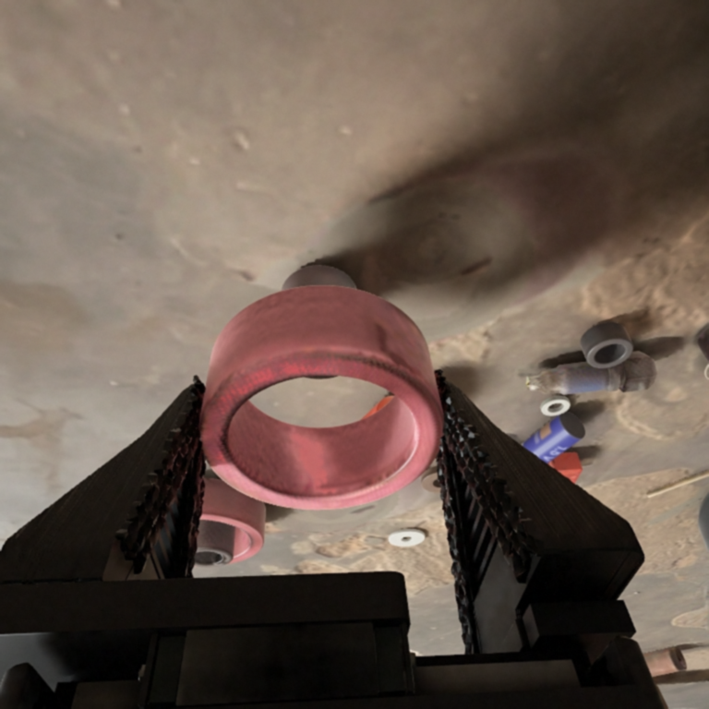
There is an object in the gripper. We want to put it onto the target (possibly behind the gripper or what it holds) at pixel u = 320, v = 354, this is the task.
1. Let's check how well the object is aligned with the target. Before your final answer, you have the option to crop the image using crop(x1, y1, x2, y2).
crop(160, 180, 540, 560)
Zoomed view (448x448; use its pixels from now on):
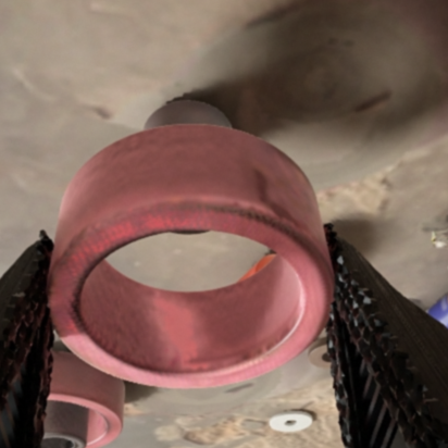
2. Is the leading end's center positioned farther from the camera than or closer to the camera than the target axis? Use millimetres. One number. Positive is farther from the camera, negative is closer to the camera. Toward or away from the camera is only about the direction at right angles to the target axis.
0
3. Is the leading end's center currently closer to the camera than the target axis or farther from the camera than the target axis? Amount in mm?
0 mm
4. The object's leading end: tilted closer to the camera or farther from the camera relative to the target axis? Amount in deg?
farther, 6°
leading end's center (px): x=190, y=226
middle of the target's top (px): x=189, y=205
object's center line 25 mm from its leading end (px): x=192, y=297
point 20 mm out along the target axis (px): x=190, y=262
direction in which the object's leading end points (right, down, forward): [-0.06, -0.68, 0.73]
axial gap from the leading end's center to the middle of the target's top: 8 mm
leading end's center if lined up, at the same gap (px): x=189, y=226
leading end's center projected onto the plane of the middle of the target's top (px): x=190, y=205
